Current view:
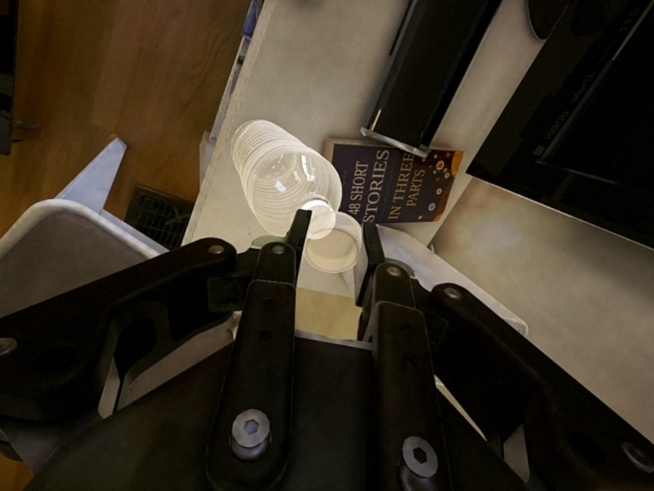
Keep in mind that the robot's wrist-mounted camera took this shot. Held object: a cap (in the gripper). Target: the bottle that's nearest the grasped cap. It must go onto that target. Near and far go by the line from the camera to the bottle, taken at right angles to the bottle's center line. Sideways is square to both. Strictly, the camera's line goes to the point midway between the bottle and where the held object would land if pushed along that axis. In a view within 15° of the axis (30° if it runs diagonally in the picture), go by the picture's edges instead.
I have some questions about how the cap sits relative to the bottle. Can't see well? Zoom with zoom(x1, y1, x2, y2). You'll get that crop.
zoom(270, 170, 390, 290)
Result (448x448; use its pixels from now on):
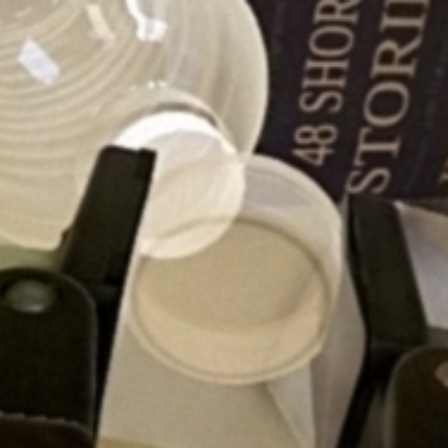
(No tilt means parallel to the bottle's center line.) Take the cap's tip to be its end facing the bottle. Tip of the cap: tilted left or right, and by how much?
Right by 23°
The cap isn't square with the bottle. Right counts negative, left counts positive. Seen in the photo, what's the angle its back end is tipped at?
23°
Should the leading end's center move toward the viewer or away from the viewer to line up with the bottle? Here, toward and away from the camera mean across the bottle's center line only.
away
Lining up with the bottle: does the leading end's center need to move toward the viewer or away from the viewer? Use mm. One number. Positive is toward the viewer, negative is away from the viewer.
-6.5
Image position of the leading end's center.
(235, 249)
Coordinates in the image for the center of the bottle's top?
(178, 195)
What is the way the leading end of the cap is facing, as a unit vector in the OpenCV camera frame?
[0.07, -0.58, 0.81]
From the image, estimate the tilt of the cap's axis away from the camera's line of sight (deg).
34
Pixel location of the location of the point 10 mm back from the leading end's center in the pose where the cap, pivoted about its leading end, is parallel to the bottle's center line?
(266, 288)
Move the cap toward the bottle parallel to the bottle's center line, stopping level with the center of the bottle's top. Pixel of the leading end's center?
(164, 159)
